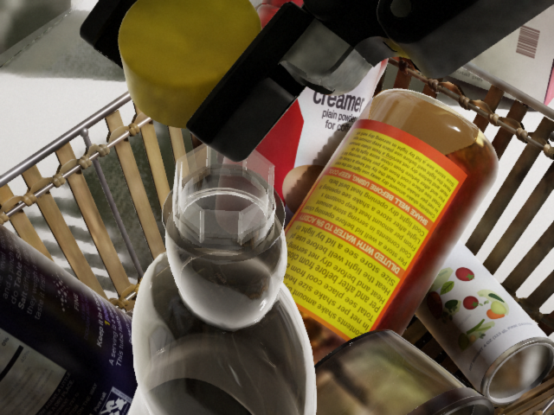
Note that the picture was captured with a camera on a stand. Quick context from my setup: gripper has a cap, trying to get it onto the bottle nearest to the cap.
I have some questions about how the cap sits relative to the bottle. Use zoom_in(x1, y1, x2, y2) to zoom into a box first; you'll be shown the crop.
zoom_in(30, 0, 340, 310)
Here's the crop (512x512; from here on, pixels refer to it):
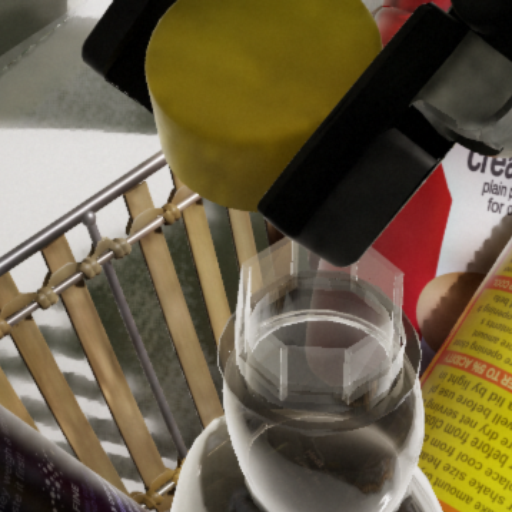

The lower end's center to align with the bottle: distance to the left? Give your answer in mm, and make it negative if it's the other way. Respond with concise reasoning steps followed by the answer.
Lower end at [274, 122], bottle at [320, 291]
Gap along the axis ≈ 41.2 mm
Pushed straight on, it lands at [276, 310]
Its miss has a component of 44.5 px to the left
Scale that way ≈ 6.08 px/mm
Offset = 44.5 / 6.08 = 7.3 mm
Answer: -7.3

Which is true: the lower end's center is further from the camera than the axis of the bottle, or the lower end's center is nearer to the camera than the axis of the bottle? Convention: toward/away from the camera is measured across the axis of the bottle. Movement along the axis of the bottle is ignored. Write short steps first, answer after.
Lower end at [274, 122], bottle at [320, 291]
Gap along the axis ≈ 41.2 mm
Pushed straight on, it lands at [276, 310]
Its miss has a component of 18.7 px nearer to the camera
Scale that way ≈ 4.43 px/mm
Offset = 18.7 / 4.43 = 4.2 mm
Answer: nearer

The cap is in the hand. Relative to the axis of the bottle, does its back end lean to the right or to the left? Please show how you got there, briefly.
Lower end at [274, 122]
10 mm back along its center line: [267, 77]
If it were straight, that would be at [273, 70]
The difference has a component of 6.0 px to the left
At about 6.93 px/mm, that's 6.0 / 6.93 = 0.9 mm
Its back end leans asin(0.9 / 10) = 5° that way, so its lower end points to the right
Answer: left

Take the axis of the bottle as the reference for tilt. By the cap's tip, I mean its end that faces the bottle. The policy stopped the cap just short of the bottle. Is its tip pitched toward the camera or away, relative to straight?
Its tip is pitched away from the camera.

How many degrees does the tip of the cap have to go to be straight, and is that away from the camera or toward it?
8°, toward the camera
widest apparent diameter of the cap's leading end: 230 px
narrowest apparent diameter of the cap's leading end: 176 px
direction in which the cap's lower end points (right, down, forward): [0.04, 0.56, 0.83]
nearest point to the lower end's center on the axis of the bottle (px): [323, 103]
